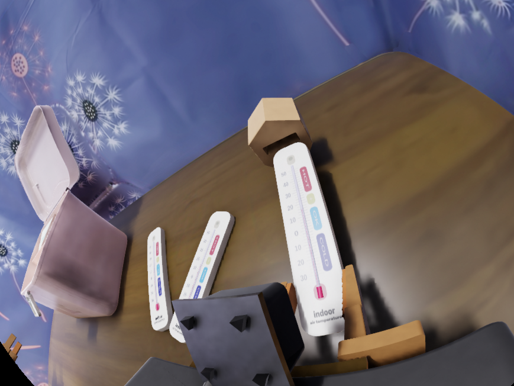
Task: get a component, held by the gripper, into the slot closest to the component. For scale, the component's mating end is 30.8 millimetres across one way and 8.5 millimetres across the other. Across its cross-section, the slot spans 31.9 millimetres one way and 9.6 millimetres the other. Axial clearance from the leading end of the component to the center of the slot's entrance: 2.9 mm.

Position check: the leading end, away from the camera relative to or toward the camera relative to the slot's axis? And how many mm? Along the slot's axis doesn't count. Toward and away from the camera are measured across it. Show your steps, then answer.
Leading end at x=289, y=148, slot at x=281, y=144
Gap along the axis ≈ 2.9 mm
Pushed straight in, it lands at x=288, y=146
Its miss has a component of 4.3 px away from the camera
Scale that way ≈ 0.9 px/mm
Offset = 4.3 / 0.9 = 4.8 mm
So: Away, 4.8 mm
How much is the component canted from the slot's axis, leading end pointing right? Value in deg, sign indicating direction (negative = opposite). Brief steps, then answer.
Leading end at x=289, y=148
50 mm back along its center line: x=301, y=198
If it were straight, that would be at x=300, y=194
The difference has a component of 0.4 px right
At about 1.41 px/mm, that's 0.4 / 1.41 = 0.3 mm
Its back end leans asin(0.3 / 50) = 0° that way
So: 0
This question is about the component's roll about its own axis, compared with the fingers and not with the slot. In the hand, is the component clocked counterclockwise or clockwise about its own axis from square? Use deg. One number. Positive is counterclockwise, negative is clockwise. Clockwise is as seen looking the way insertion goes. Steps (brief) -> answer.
Across its leading end, its midline runs from x=278, y=153 to x=300, y=143
Square in the fingers, that would run from x=278, y=153 to x=300, y=143
So it's rolled about 0°
So: 0
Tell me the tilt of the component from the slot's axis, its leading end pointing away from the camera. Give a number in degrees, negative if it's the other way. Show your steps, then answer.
Leading end at x=289, y=148
50 mm back along its center line: x=301, y=198
If it were straight, that would be at x=300, y=194
The difference has a component of 4.8 px away from the camera
At about 0.85 px/mm, that's 4.8 / 0.85 = 5.6 mm
Its back end leans asin(5.6 / 50) = 6° that way, so its leading end points toward the camera
So: -6
